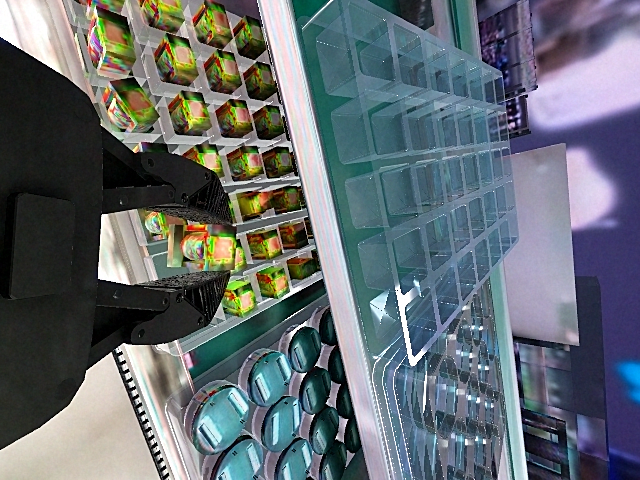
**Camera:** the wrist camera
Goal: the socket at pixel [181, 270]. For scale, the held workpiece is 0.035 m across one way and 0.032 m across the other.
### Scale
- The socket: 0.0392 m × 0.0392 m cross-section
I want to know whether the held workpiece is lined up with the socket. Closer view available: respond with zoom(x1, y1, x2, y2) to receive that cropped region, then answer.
zoom(80, 160, 250, 330)
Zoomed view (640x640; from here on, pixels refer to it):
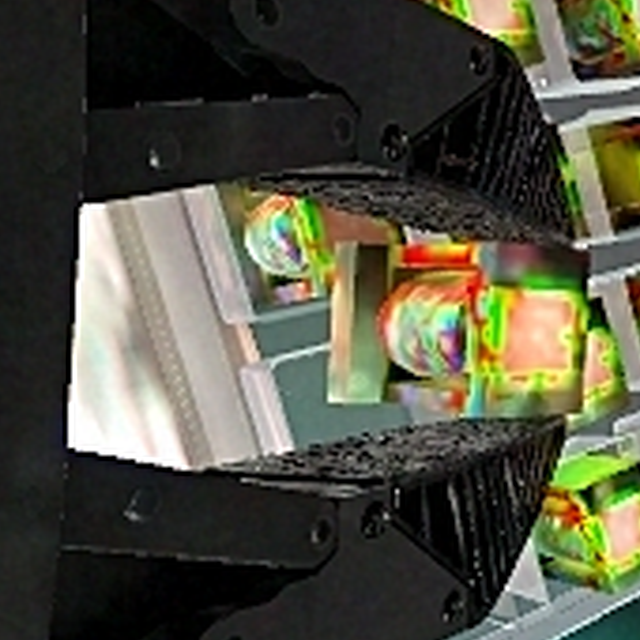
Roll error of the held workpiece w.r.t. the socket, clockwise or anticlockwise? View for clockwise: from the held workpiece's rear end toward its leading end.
Clockwise
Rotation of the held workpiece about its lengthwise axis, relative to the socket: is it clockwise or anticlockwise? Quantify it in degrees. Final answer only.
16° clockwise
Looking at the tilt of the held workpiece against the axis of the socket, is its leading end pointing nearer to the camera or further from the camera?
Nearer
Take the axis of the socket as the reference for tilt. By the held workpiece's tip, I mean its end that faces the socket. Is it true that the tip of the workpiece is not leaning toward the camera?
No
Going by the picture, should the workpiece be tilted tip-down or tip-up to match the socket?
tip-down
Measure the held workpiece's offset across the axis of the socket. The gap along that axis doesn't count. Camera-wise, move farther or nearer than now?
Farther
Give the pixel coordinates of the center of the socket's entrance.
(380, 415)
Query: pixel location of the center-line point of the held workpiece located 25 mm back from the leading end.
(466, 326)
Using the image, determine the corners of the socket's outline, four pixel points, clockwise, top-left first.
(266, 360), (438, 316), (479, 463), (316, 524)
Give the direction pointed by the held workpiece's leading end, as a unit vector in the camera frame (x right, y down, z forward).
[-0.80, -0.02, 0.61]
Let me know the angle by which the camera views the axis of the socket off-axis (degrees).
20
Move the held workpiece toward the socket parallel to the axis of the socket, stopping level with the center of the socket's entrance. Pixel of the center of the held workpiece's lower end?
(347, 329)
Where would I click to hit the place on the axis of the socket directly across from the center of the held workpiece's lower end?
(442, 418)
